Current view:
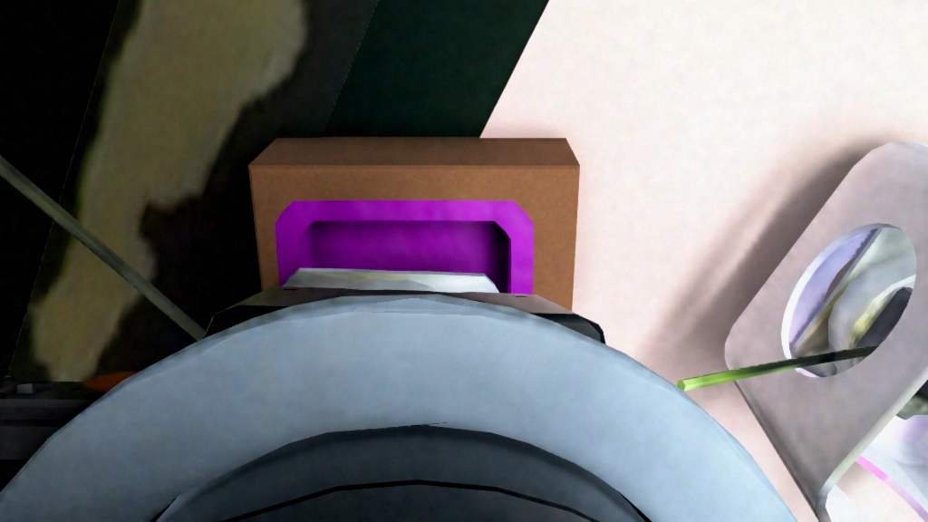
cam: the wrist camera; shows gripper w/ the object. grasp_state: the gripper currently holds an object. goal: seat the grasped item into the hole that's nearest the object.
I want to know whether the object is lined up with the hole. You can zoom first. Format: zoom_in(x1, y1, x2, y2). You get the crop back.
zoom_in(200, 142, 580, 522)
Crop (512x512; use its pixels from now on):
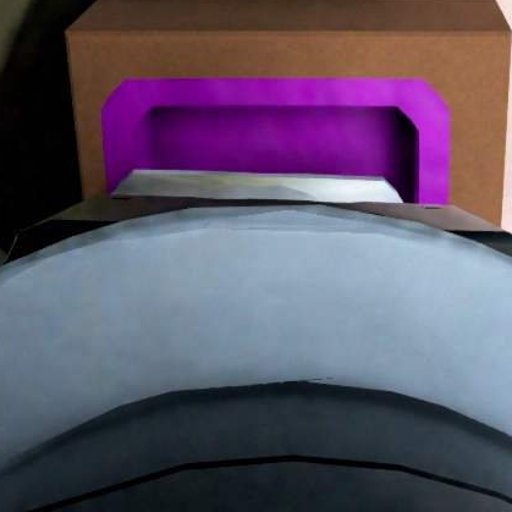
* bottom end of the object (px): (256, 291)
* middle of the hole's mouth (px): (278, 228)
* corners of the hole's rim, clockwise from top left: (128, 105), (421, 105), (415, 341), (148, 340)
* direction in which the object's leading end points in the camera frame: [-0.07, -0.36, 0.93]
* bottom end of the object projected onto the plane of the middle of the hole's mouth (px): (261, 266)
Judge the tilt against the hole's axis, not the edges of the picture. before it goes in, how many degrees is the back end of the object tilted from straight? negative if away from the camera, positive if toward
+2°
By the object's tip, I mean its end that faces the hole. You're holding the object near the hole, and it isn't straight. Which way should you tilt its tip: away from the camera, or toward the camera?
toward
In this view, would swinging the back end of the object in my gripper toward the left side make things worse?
No
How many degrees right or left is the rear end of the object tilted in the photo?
4° right.
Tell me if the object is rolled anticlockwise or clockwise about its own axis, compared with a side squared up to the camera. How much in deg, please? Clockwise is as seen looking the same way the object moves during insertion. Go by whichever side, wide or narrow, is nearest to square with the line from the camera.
anticlockwise, 1°
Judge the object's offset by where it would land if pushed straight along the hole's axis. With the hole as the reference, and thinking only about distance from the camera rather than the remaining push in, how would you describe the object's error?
Further from the camera than the target
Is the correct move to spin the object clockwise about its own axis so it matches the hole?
no
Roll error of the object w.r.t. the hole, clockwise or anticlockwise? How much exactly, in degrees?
clockwise, 4°
